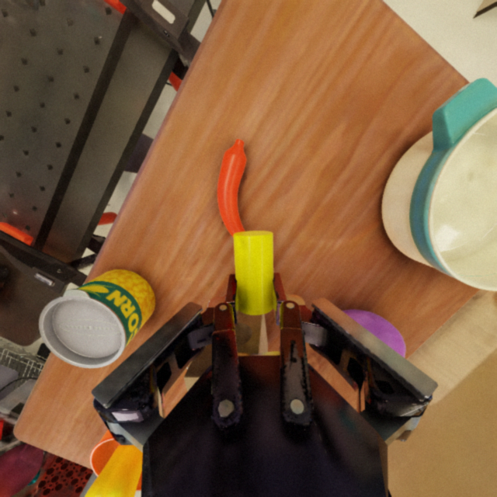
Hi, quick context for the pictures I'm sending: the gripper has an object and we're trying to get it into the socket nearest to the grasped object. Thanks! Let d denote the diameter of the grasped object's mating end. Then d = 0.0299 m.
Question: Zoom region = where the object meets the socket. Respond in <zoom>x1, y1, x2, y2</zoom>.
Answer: <zoom>160, 240, 350, 430</zoom>
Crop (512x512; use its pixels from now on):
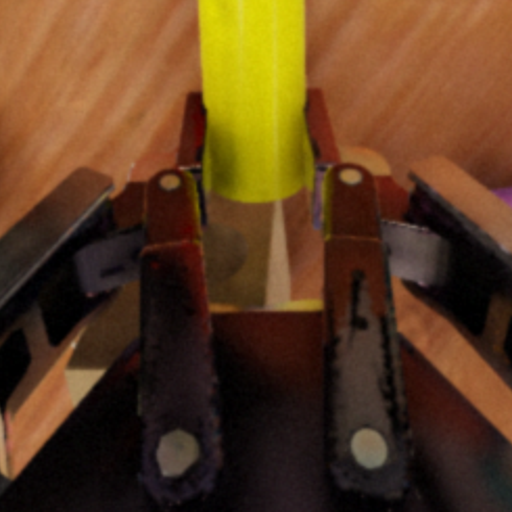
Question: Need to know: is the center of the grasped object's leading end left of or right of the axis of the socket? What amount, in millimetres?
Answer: Right, 21.0 mm
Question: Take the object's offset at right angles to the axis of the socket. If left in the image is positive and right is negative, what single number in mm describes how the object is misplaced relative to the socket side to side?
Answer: -21.0 mm
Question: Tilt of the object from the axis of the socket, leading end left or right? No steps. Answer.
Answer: Left
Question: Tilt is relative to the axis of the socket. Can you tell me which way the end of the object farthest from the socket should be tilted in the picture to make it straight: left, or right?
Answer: Left
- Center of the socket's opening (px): [198, 254]
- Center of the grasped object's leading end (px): [257, 177]
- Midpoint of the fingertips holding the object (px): [255, 114]
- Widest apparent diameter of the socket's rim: 102 px
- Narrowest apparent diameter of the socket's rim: 65 px
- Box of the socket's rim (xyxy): [147, 222, 247, 291]
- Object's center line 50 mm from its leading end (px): [251, 14]
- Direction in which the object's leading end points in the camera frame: [0.04, 0.98, 0.20]
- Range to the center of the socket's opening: 18.4 cm
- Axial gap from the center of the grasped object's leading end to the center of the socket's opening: 21.9 mm
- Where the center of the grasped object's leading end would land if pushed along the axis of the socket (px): [265, 240]
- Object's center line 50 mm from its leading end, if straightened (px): [237, 18]
